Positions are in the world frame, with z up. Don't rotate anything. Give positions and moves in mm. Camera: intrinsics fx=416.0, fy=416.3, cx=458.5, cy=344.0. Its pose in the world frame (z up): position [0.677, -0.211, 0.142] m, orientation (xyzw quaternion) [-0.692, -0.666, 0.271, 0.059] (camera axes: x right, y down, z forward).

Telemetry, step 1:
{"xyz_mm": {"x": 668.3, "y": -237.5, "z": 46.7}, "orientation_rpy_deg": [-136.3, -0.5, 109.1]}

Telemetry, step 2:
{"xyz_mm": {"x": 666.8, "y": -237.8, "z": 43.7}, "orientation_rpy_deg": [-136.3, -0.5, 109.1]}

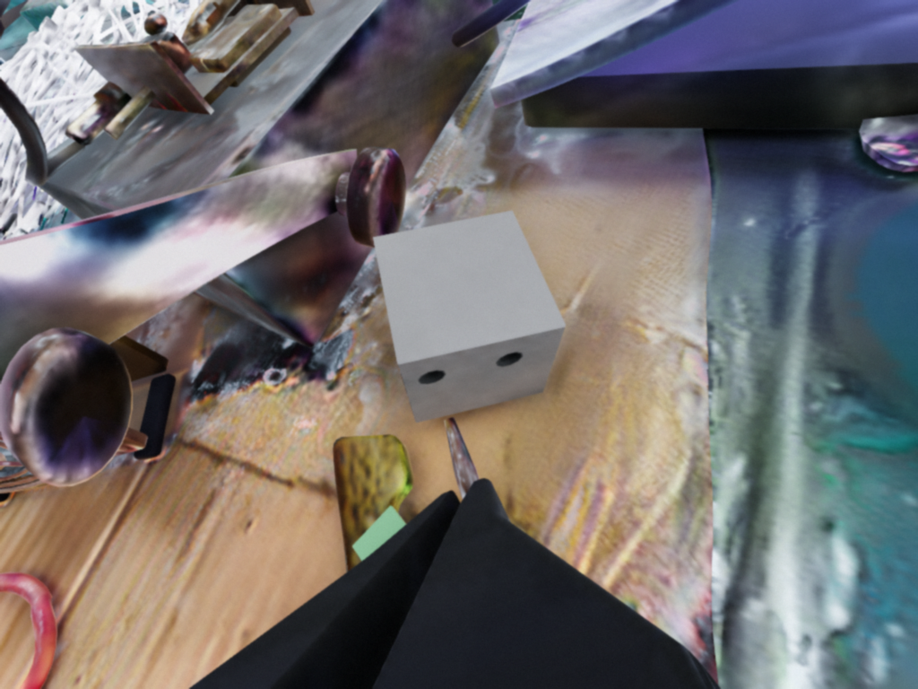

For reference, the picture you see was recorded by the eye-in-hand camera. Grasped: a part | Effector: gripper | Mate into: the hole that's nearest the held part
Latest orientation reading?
[-136.3, -0.5, 109.1]
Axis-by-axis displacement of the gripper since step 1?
{"x": -1.5, "y": -0.3, "z": -3.0}
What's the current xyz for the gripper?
{"x": 666.8, "y": -237.8, "z": 43.7}
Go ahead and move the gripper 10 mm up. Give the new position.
{"x": 666.8, "y": -237.8, "z": 53.7}
